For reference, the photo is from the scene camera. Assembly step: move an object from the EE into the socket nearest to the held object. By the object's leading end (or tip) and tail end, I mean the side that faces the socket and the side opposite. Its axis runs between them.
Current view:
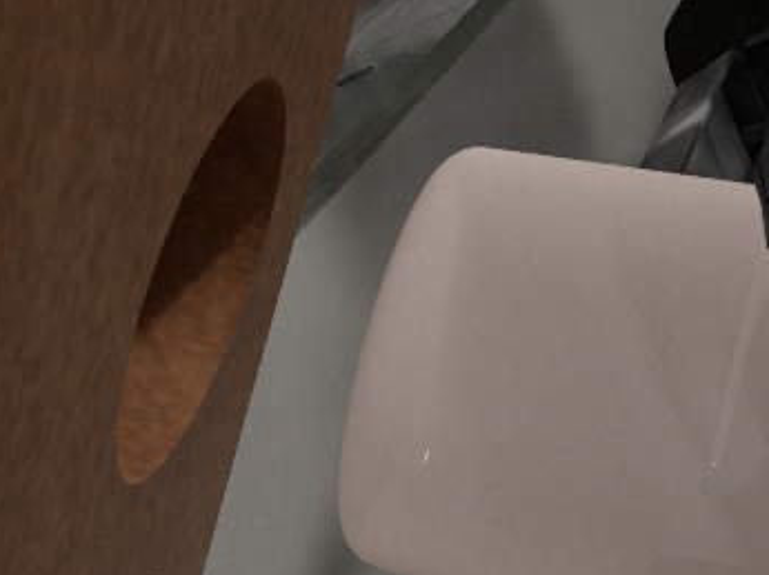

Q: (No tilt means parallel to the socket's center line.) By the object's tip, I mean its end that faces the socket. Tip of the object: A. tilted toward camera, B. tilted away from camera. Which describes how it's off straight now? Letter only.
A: B

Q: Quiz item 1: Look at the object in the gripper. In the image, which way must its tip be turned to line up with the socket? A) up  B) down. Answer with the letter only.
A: A

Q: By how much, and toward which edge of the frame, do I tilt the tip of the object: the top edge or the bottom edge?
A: 5° toward the top edge
